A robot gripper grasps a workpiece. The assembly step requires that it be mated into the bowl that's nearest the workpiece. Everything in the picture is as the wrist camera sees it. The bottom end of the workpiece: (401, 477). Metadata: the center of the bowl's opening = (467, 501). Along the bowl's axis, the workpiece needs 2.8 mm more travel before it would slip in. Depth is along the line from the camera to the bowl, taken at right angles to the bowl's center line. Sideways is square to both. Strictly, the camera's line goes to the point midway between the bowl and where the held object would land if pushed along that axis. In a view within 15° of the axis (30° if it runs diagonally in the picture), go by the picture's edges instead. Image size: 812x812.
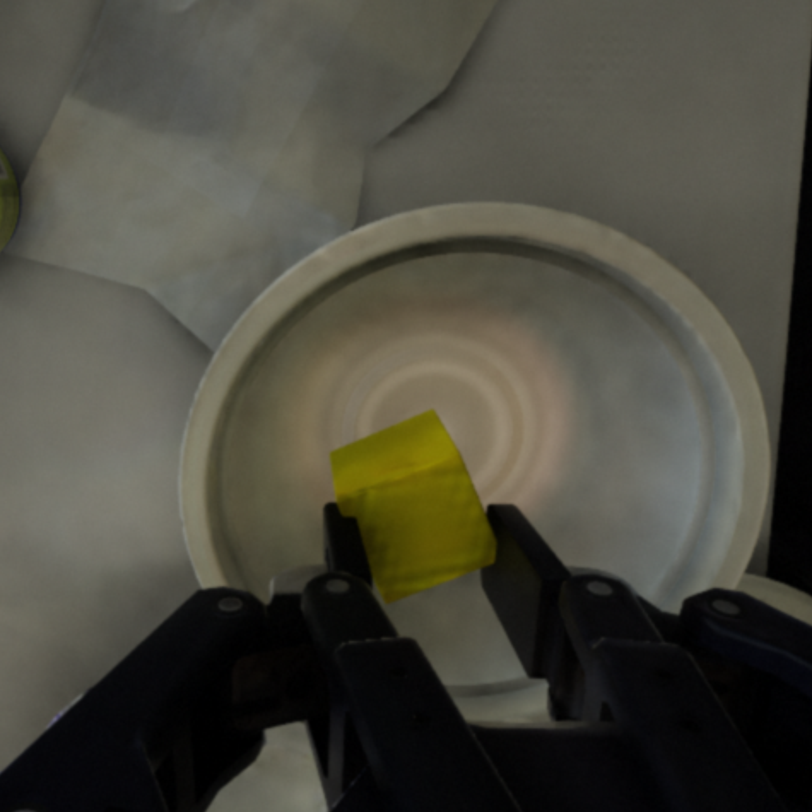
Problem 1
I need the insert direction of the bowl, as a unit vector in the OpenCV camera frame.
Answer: [0.05, -0.28, 0.96]
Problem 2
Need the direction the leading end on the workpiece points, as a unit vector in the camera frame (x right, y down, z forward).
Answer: [0.01, -0.30, 0.95]
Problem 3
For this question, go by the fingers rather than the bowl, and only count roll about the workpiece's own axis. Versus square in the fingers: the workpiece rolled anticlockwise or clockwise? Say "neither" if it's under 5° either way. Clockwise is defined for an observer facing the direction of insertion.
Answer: anticlockwise
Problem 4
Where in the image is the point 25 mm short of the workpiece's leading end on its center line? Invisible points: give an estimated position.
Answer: (418, 523)
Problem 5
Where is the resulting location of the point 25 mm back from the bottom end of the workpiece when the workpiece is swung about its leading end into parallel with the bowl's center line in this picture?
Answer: (414, 520)
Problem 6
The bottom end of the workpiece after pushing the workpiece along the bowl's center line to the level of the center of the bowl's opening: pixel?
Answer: (400, 472)
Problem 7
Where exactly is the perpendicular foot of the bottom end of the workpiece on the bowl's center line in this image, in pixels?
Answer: (469, 505)
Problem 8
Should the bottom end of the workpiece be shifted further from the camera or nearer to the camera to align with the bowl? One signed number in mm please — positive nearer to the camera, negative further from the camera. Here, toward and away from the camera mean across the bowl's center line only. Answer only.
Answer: -14
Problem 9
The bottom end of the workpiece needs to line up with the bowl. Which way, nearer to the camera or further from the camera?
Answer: further
